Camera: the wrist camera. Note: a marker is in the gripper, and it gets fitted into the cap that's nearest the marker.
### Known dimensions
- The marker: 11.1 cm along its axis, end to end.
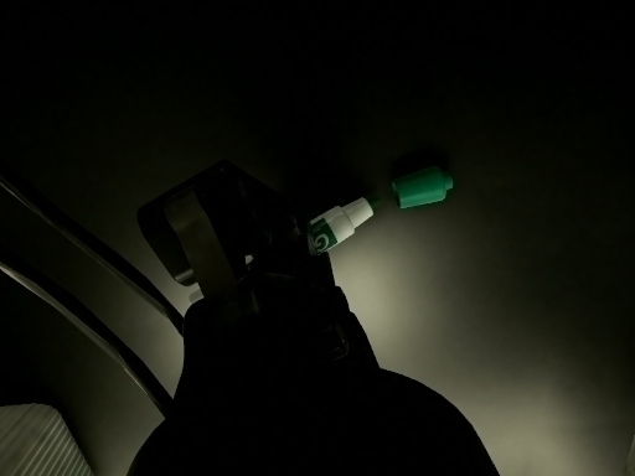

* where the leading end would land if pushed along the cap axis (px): (395, 194)
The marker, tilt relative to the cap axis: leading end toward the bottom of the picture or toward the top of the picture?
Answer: up
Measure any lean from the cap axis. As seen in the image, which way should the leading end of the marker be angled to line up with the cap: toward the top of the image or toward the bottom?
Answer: bottom
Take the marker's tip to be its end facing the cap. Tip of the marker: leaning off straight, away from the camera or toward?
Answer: Away
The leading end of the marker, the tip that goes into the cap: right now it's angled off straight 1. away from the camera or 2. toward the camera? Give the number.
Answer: 1
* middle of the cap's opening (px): (396, 194)
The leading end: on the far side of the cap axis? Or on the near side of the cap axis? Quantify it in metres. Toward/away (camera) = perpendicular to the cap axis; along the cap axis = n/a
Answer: Hard to tell from this view: somewhere between 0.0050 m to the near side and 0.0130 m to the far side. I'd look again from closer, or from another side.
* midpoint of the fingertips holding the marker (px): (299, 242)
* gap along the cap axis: 0.0092 m
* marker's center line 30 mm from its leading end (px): (331, 228)
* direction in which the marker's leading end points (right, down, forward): [0.85, -0.52, 0.07]
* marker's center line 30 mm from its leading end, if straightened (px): (325, 213)
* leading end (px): (378, 199)
